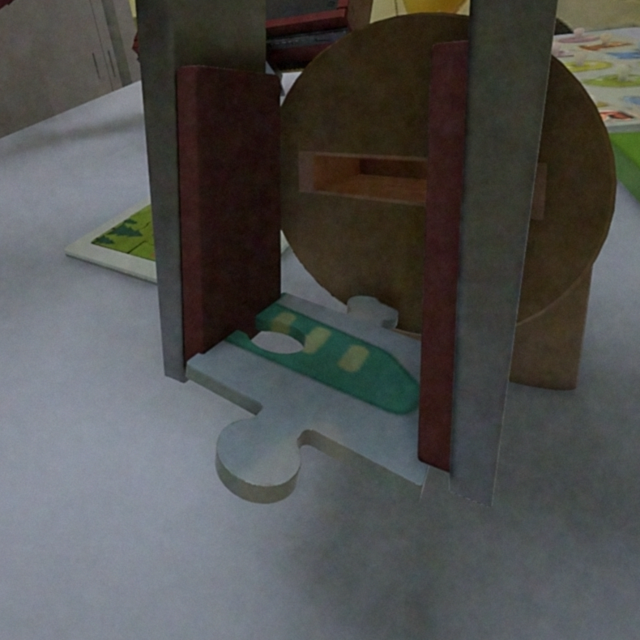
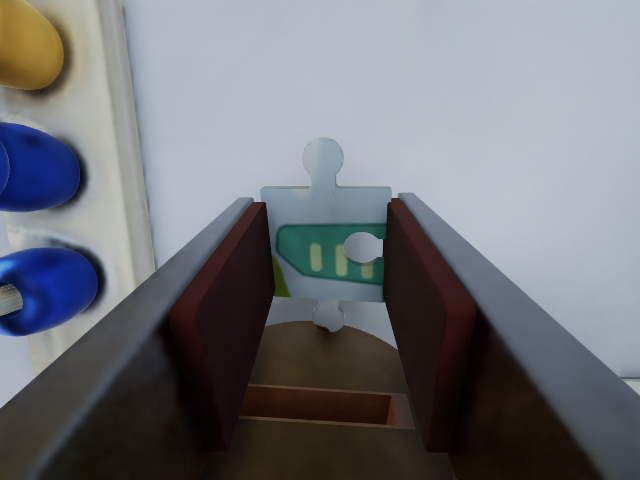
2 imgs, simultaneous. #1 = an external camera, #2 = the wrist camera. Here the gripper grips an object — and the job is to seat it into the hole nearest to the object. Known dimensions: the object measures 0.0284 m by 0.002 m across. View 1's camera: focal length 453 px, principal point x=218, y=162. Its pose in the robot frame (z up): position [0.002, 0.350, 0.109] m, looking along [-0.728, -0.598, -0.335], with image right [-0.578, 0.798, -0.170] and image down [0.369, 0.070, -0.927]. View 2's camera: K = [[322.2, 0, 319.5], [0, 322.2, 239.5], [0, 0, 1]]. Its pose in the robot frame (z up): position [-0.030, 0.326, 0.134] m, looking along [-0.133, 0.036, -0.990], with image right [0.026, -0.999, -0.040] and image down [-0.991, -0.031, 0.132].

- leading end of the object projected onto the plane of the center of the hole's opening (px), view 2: x=329, y=330
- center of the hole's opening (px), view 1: x=402, y=180
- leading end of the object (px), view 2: x=329, y=329
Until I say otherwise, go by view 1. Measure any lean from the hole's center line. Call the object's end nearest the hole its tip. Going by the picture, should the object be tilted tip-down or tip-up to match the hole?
tip-up
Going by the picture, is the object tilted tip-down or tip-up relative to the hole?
tip-down
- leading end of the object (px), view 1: x=378, y=304
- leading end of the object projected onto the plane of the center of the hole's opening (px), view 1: x=379, y=303
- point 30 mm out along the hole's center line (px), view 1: x=322, y=216
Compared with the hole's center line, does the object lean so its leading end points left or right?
left
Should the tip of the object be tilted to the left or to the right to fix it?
The tip should be tilted to the right.
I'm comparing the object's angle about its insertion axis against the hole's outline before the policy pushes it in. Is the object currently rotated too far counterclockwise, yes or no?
No.
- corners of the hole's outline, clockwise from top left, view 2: x=232, y=385, x=391, y=395, x=397, y=425, x=222, y=414
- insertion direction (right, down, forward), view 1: [0.63, -0.11, 0.77]
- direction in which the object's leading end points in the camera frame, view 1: [0.56, -0.08, 0.82]
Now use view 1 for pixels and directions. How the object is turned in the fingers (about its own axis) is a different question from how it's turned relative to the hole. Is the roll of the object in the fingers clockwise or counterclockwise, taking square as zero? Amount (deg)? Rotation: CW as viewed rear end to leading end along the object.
clockwise, 7°
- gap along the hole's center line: 0.4 mm
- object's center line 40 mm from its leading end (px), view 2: x=324, y=181
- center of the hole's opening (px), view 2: x=311, y=404
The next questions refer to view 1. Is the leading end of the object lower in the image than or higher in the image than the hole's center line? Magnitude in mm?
lower, 23.1 mm
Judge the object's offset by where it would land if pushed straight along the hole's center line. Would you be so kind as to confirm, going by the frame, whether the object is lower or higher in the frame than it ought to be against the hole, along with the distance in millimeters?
Lower, 23.1 mm
